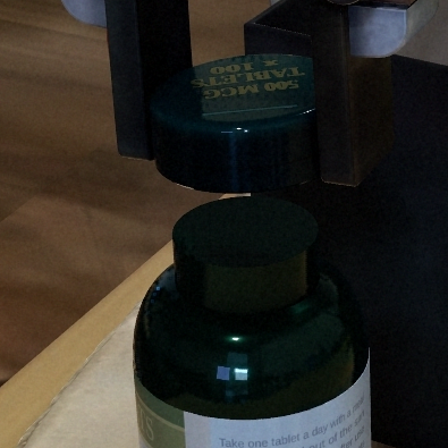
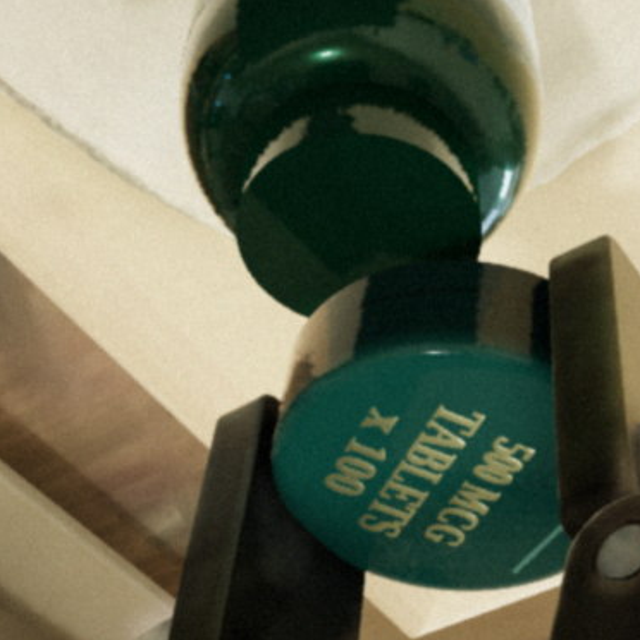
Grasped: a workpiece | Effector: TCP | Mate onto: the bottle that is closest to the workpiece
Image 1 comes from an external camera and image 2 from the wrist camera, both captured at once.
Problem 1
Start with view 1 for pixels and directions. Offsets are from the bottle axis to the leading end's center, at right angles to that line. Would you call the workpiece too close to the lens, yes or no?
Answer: Yes
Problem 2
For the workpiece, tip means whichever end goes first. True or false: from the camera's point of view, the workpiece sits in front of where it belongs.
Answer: True
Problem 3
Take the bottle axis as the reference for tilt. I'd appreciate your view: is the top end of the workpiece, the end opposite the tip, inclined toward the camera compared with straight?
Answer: No
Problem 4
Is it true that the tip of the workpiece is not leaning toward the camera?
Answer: No
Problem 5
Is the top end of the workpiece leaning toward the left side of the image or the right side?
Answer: Left side
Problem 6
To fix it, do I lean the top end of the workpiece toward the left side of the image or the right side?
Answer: Right side
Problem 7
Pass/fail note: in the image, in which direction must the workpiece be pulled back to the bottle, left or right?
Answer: Left
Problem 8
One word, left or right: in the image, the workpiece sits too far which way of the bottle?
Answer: right
